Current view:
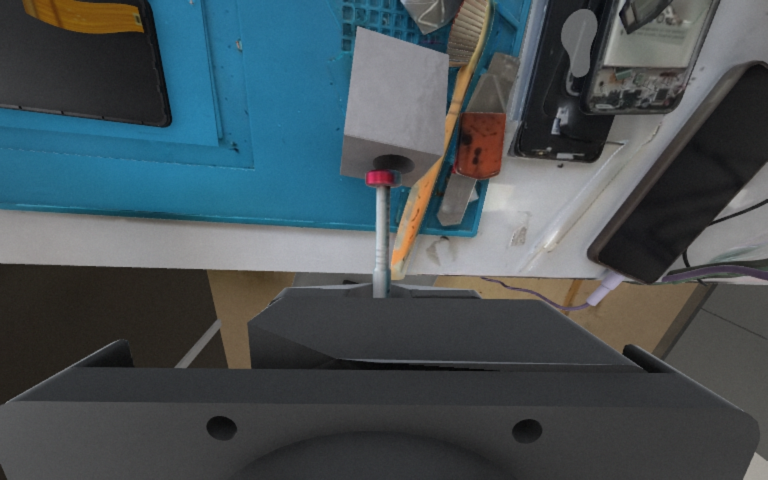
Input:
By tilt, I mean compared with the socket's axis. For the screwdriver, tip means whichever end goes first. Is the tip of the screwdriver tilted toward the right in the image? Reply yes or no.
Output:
no
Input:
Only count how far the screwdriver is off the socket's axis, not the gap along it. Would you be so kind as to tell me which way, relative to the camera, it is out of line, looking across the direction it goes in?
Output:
Away from the camera
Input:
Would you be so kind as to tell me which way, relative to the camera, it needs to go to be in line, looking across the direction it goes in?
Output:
Toward the camera
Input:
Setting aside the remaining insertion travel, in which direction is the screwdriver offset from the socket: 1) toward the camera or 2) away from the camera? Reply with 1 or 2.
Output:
2
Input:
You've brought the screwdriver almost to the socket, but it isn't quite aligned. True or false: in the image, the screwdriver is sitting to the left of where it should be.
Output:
True
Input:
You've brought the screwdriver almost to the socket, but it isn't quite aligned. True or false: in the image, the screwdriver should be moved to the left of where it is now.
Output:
False
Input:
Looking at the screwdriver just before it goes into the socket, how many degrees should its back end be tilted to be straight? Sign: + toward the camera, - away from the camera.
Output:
+13°
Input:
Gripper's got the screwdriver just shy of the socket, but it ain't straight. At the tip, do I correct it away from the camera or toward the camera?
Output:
Away
